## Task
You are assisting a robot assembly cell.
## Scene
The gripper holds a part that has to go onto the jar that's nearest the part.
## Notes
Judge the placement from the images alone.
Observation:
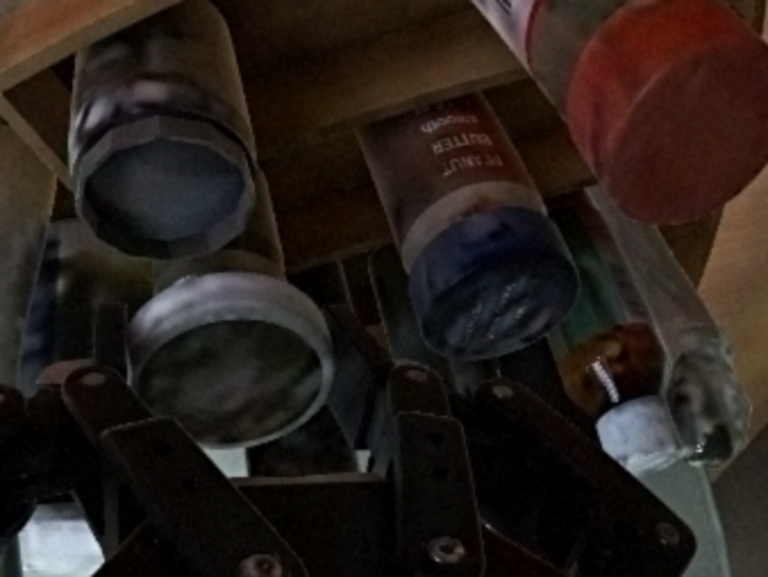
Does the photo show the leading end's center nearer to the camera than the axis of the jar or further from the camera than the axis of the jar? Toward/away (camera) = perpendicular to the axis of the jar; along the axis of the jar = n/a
further

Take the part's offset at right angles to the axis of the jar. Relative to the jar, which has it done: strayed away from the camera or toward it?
away

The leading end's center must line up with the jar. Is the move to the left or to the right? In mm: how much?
12.5 mm left

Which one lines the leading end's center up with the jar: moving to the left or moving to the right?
left

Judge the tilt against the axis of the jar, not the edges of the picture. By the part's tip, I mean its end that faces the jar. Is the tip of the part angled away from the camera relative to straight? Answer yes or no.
yes

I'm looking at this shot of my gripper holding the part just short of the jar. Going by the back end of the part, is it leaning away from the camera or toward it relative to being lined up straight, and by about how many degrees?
Toward the camera, 11°

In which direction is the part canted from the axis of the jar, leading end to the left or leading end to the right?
left

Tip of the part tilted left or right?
Left
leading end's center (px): (225, 353)
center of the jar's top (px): (165, 205)
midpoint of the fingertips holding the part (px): (220, 332)
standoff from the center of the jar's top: 36.8 mm
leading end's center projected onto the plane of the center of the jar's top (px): (214, 246)
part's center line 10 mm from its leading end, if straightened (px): (228, 387)
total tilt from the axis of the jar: 11 degrees
